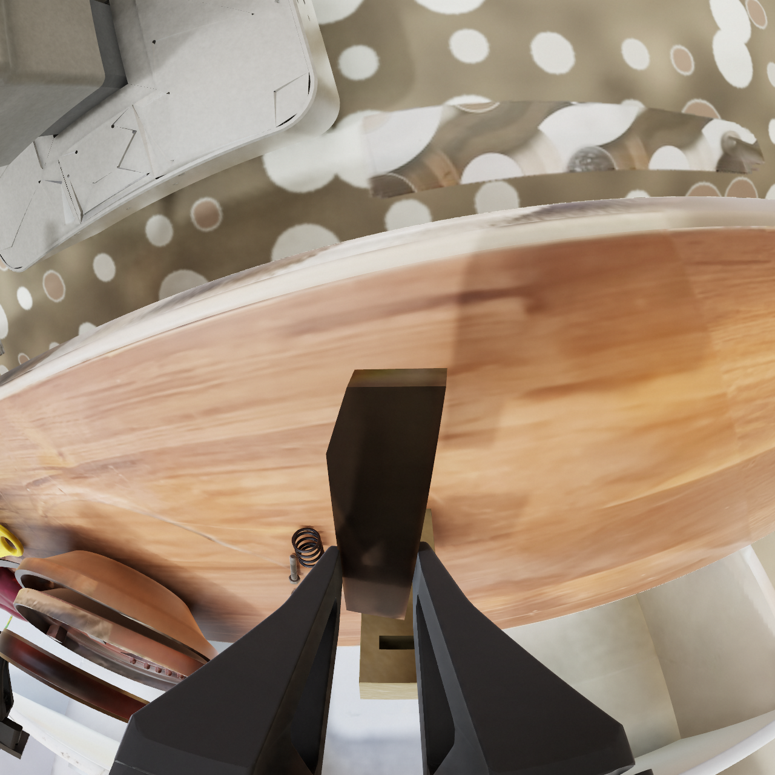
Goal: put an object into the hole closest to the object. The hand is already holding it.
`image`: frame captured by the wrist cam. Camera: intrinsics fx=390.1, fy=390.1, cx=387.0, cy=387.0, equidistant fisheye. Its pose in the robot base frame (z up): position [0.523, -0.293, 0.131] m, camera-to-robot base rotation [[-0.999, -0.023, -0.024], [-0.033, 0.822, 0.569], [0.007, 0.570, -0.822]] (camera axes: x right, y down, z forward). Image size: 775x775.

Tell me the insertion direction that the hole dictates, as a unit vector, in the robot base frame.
[0.01, 1.00, 0.00]
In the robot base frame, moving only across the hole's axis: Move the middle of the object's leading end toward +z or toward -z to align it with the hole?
+z
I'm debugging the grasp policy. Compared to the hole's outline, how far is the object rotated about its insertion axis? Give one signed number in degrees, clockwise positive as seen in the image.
9°
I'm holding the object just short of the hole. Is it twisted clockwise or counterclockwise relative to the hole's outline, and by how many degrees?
Clockwise, 9 degrees.
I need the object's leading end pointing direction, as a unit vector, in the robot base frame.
[0.00, 1.00, 0.01]
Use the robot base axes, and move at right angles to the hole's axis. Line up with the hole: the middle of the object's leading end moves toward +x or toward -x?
-x
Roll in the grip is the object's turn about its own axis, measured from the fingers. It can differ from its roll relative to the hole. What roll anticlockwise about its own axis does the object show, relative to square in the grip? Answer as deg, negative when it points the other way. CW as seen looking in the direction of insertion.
-8
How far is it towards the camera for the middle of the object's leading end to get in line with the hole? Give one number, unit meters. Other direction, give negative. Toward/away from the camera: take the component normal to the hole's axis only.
0.0002
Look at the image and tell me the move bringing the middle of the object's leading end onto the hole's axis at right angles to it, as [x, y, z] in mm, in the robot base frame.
[-12.7, 0.2, 2.2]
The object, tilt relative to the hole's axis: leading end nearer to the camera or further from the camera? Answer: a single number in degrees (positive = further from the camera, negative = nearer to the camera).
-1
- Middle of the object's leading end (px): (376, 608)
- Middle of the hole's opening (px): (404, 642)
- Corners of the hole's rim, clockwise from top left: (379, 635), (429, 635), (430, 648), (379, 649)
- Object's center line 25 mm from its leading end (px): (377, 577)
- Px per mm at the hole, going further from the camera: 2.1
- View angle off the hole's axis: 18°
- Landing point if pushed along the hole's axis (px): (374, 637)
